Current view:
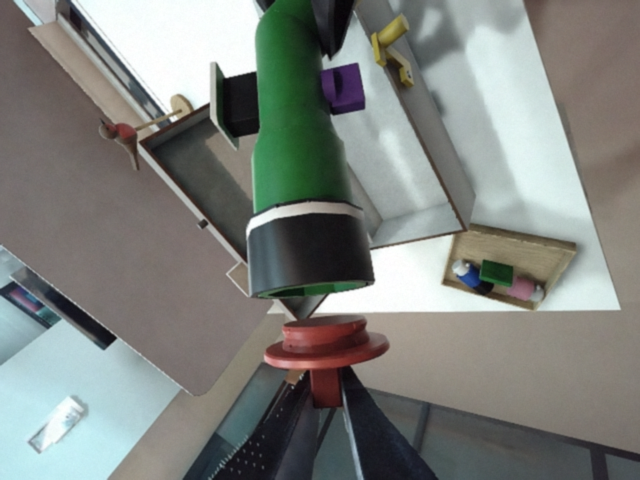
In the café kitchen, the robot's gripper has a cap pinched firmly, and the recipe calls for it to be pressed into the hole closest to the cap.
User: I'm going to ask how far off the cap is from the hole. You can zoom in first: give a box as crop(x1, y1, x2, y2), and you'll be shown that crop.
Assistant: crop(230, 240, 420, 430)
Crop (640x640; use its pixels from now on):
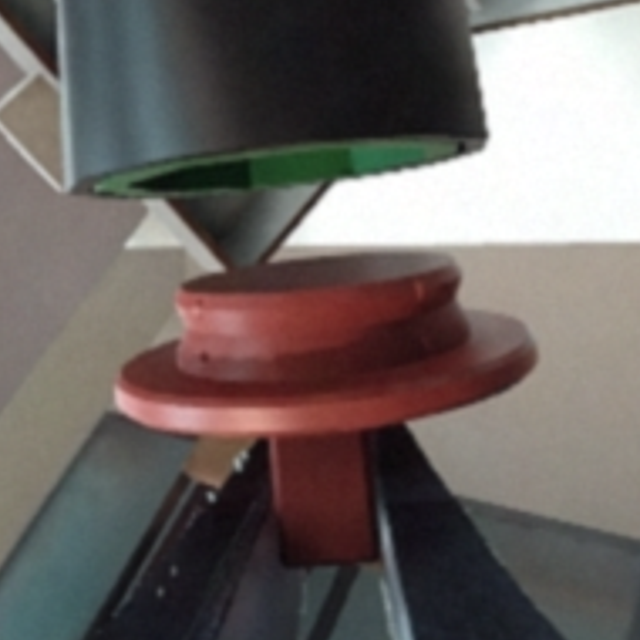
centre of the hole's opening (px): x=280, y=171
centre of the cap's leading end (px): x=317, y=270
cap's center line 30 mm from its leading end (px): x=340, y=496
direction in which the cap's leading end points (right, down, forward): [-0.10, -0.98, 0.17]
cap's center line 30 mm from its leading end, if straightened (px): x=343, y=503
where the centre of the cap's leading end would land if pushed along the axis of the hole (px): x=306, y=168
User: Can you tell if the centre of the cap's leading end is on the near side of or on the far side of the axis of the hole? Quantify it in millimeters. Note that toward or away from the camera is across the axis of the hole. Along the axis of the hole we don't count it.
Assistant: Unclear from this view: somewhere between 18.0 mm to the near side and 3.0 mm to the far side. I'd look again from closer, or from another side.
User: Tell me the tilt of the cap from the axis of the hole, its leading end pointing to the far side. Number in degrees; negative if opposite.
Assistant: -6
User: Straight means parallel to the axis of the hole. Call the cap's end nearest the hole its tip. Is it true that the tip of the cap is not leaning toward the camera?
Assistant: No
